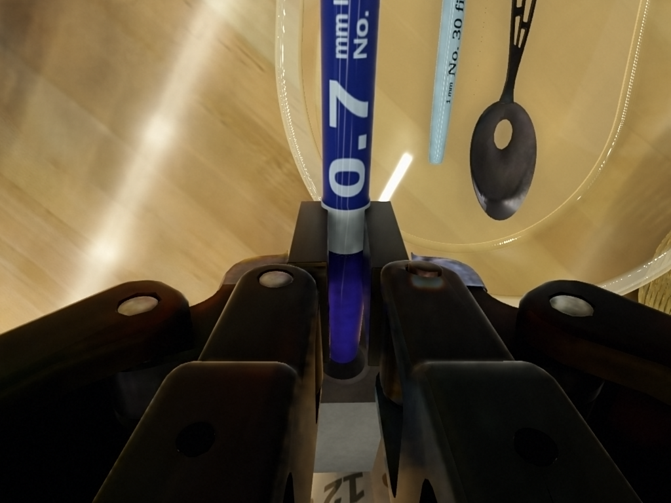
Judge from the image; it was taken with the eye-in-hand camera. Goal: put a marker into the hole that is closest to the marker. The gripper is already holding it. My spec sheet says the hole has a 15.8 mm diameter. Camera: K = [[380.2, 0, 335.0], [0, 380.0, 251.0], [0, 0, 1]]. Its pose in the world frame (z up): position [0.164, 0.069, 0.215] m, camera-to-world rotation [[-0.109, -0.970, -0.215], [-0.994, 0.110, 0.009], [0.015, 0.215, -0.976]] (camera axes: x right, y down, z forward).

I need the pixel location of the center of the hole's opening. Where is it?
(341, 359)
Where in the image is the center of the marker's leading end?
(342, 351)
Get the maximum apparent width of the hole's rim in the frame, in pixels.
48
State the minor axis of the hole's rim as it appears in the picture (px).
38
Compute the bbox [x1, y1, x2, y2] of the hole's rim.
[317, 340, 365, 379]
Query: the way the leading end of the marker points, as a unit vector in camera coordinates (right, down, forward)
[0.00, 0.81, 0.58]
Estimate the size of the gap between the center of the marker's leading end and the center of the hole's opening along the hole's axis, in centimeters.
0.3
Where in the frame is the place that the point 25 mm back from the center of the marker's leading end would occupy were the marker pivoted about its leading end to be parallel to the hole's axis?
(349, 294)
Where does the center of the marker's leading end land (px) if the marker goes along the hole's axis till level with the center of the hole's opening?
(341, 357)
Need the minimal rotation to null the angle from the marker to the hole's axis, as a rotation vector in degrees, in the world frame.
[2, 0, -4]
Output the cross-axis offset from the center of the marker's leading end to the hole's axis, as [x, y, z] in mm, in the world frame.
[-0.2, 0.2, 0.6]
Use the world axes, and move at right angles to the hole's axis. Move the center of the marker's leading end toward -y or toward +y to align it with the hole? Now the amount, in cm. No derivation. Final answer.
0.0 cm
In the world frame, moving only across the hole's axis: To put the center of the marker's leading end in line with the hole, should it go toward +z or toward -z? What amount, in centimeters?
0.1 cm +z
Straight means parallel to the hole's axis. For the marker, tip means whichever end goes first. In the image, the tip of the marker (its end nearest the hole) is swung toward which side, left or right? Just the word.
right
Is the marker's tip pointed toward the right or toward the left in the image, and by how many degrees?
Toward the right, 4°
